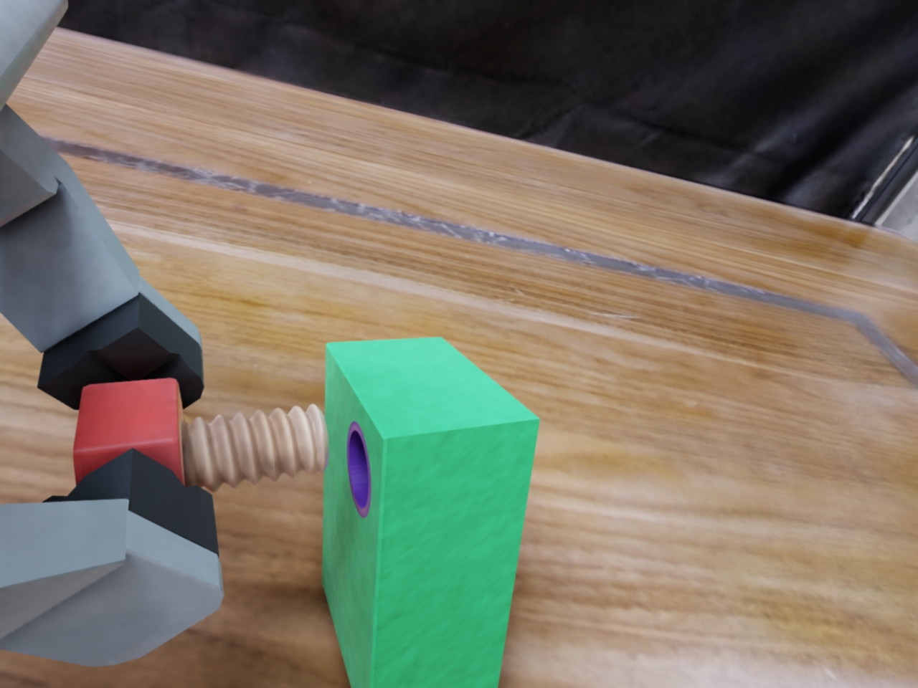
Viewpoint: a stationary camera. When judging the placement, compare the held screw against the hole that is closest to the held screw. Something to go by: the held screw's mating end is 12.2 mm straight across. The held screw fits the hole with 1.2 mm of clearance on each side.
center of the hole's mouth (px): (358, 468)
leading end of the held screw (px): (322, 438)
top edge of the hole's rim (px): (354, 430)
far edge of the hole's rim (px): (349, 469)
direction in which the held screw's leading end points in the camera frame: [0.90, -0.07, 0.44]
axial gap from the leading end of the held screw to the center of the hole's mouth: 7.4 mm
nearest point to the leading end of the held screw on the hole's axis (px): (318, 474)
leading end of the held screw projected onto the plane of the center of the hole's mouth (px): (364, 433)
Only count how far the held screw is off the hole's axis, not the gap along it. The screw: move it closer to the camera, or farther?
Farther
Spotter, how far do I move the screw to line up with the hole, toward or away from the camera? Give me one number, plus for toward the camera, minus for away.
-7.8 mm
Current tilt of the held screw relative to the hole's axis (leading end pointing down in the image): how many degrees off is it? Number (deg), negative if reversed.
-1
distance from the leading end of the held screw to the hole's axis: 10.0 mm
